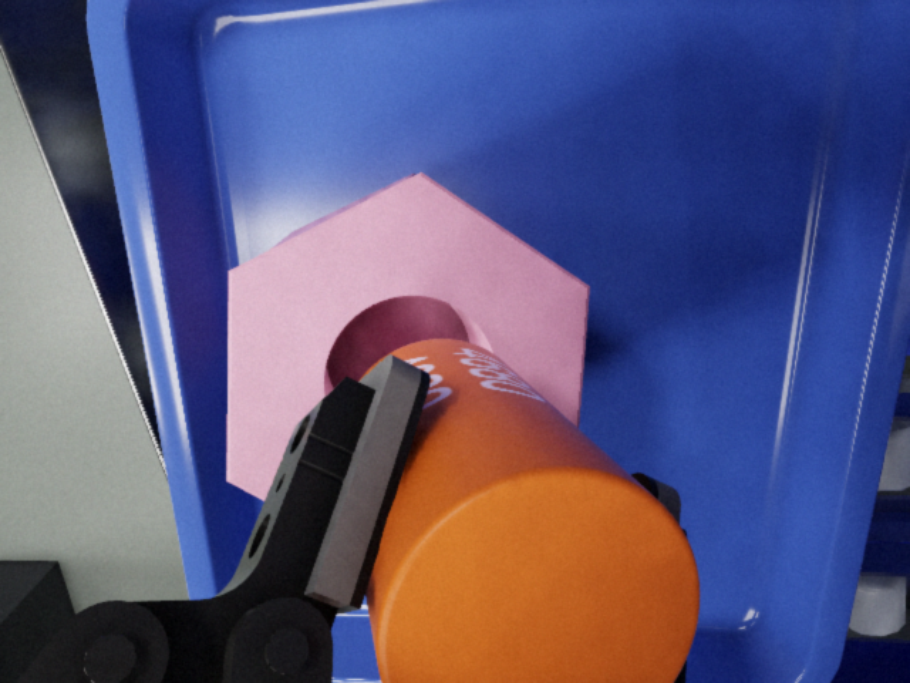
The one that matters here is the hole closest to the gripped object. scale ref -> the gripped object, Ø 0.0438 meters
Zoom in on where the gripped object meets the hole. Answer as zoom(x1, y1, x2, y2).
zoom(190, 163, 710, 683)
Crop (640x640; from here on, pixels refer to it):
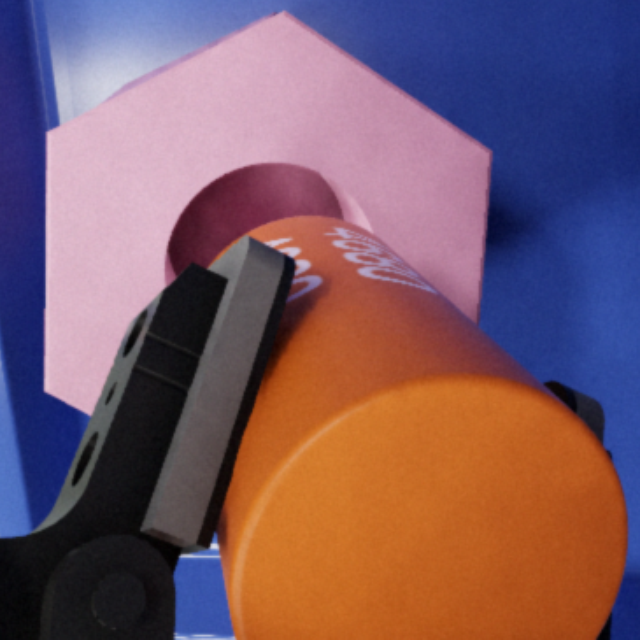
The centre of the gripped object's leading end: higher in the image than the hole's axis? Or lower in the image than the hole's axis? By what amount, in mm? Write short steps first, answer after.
Leading end at [304, 331], hole at [273, 269]
Gap along the axis ≈ 25.1 mm
Pushed straight in, it lands at [288, 300]
Its miss has a component of 31.1 px down in the image
Scale that way ≈ 4.7 px/mm
Offset = 31.1 / 4.7 = 6.6 mm
So: Lower, 6.6 mm
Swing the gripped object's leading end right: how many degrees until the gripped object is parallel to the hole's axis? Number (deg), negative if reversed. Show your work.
Leading end at [304, 331]
50 mm back along its center line: [376, 461]
If it were straight, that would be at [355, 434]
The difference has a component of 21.8 px right
At about 7.6 px/mm, that's 21.8 / 7.6 = 2.9 mm
Its rear end leans asin(2.9 / 50) = 3° that way, so its leading end points left
So: +3
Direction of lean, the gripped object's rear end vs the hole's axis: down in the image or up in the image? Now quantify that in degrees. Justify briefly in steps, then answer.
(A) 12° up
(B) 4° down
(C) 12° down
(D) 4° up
Leading end at [304, 331]
50 mm back along its center line: [376, 461]
If it were straight, that would be at [355, 434]
The difference has a component of 29.0 px down in the image
At about 7.37 px/mm, that's 29.0 / 7.37 = 3.9 mm
Its rear end leans asin(3.9 / 50) = 4° that way, so its leading end points up in the image
So: B
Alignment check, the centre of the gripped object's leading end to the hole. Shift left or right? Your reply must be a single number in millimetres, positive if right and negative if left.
-3.1
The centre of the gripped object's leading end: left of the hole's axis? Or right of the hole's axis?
Right
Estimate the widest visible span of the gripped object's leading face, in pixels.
241 px
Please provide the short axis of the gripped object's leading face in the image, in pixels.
222 px
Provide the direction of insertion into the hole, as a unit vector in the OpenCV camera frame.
[-0.16, -0.14, 0.98]
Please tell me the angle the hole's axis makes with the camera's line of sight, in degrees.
13°
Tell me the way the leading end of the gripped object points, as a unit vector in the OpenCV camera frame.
[-0.21, -0.22, 0.95]
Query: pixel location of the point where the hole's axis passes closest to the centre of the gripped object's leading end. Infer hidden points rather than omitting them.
[287, 296]
